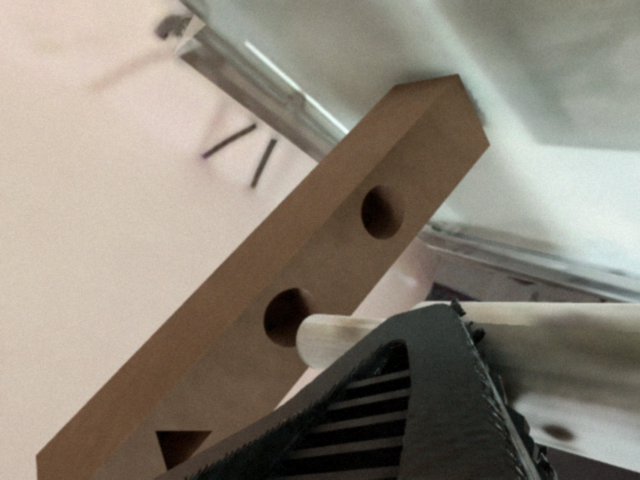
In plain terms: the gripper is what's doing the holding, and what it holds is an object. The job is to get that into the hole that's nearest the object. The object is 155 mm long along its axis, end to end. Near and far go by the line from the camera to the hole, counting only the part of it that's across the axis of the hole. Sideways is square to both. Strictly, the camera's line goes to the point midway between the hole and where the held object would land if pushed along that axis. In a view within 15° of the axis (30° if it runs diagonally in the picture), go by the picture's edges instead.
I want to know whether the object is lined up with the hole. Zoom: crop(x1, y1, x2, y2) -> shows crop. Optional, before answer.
crop(170, 240, 340, 410)
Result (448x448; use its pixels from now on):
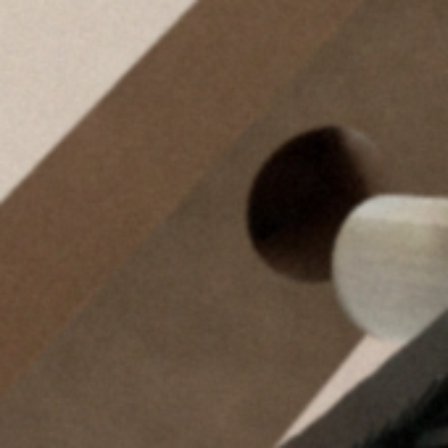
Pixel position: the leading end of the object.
(389, 267)
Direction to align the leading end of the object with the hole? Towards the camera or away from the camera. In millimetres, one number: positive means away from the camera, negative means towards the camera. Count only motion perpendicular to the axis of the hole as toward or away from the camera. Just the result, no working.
6
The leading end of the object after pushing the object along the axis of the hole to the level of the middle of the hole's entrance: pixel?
(280, 198)
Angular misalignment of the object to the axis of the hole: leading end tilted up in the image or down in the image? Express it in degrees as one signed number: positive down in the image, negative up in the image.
13.9
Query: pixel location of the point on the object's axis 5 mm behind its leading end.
(415, 270)
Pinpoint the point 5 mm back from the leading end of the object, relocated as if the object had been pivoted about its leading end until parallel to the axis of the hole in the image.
(414, 282)
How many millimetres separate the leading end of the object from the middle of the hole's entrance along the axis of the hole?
27 mm
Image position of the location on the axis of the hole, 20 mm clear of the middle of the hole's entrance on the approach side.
(402, 254)
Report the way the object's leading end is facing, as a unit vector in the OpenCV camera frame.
[-0.59, 0.10, 0.80]
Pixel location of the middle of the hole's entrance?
(321, 206)
